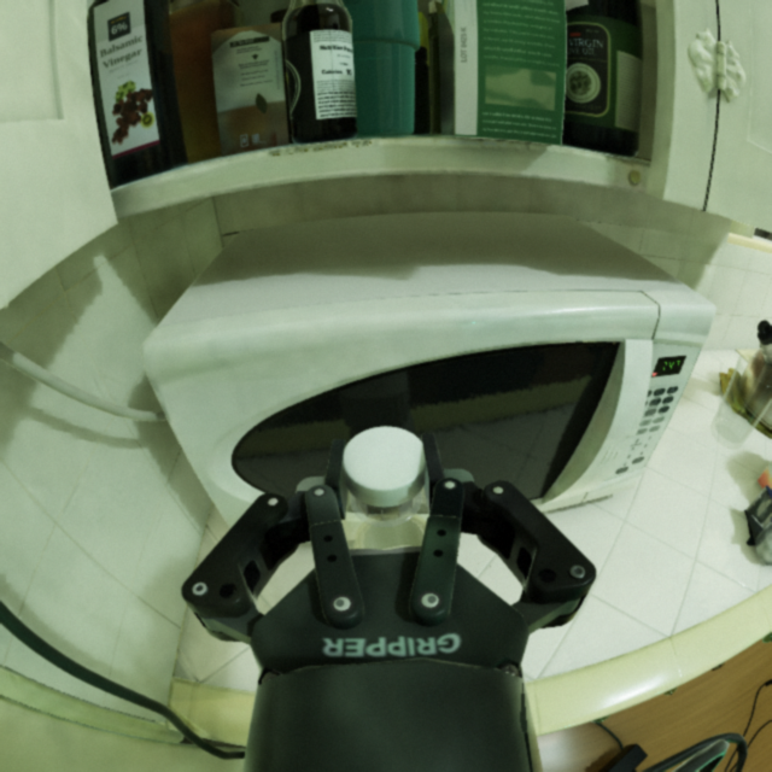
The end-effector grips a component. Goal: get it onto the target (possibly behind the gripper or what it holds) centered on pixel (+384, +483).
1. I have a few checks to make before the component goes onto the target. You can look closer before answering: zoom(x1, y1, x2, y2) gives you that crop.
zoom(300, 430, 440, 570)
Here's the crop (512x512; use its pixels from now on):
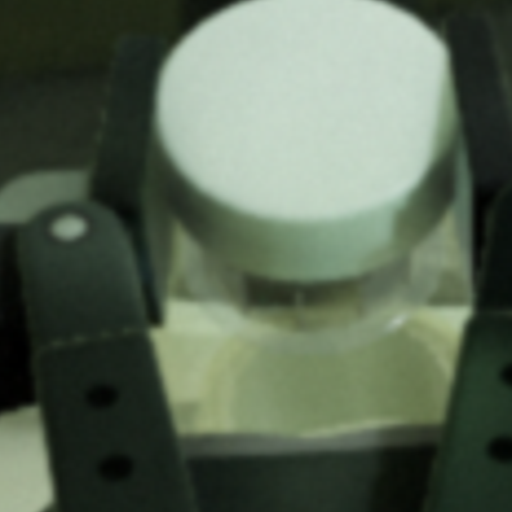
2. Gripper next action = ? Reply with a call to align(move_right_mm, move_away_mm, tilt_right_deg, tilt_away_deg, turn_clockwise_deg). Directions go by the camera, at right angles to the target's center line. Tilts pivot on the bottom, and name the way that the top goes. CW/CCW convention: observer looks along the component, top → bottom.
align(-0.7, 4.8, 0, 1, 0)
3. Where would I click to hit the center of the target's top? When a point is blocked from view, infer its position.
x=309, y=196
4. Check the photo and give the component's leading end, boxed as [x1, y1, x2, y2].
[163, 52, 461, 282]
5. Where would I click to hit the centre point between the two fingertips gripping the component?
x=307, y=78
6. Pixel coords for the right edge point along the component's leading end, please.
x=460, y=148
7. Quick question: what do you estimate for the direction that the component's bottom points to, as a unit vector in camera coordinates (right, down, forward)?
[0.04, 0.79, 0.62]
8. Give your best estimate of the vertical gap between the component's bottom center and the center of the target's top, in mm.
14.2 mm
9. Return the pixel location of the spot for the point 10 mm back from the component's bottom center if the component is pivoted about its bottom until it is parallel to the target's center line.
x=307, y=111
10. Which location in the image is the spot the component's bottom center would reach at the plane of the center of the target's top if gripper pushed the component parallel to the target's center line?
x=316, y=222
